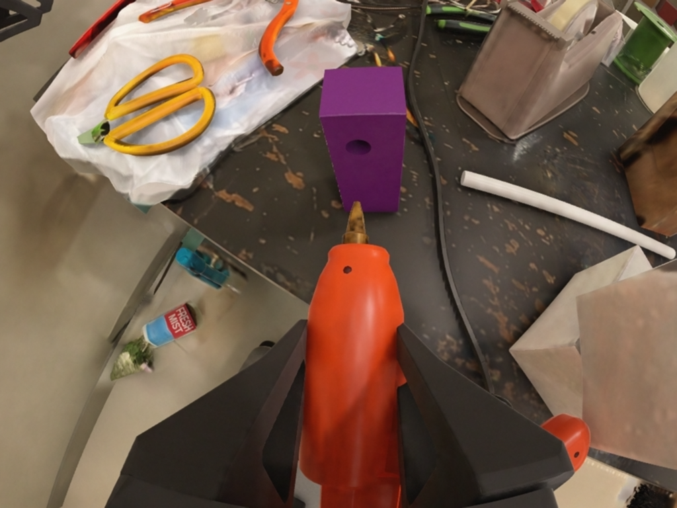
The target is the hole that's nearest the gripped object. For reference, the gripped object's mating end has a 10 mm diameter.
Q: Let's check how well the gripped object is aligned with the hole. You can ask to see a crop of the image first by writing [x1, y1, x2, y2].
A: [270, 60, 470, 260]
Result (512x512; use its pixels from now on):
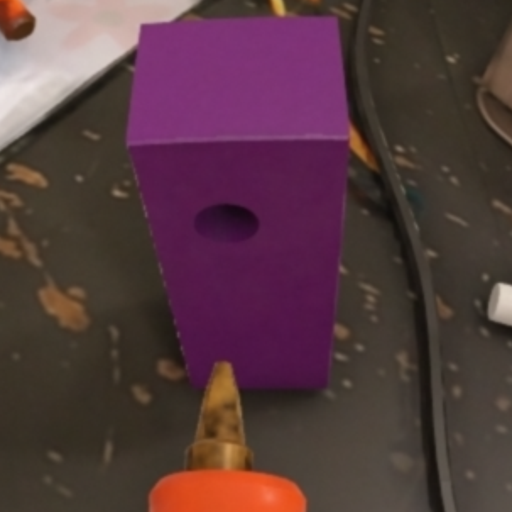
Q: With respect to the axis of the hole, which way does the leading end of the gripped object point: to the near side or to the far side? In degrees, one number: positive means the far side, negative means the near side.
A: -4
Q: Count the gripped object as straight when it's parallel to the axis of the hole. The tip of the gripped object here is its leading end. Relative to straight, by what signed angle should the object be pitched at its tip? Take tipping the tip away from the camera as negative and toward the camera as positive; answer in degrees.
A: -4°
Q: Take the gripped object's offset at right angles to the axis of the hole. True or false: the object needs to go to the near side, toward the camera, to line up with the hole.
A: False
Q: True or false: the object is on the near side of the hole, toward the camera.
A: True
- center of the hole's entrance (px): (226, 224)
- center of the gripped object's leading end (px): (223, 364)
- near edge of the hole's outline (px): (226, 204)
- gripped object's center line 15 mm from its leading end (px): (219, 459)
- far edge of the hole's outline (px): (225, 243)
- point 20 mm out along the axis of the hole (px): (223, 324)
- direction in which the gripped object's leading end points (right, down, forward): [0.06, -0.97, 0.22]
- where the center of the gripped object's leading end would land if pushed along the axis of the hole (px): (227, 215)
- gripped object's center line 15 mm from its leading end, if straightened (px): (219, 456)
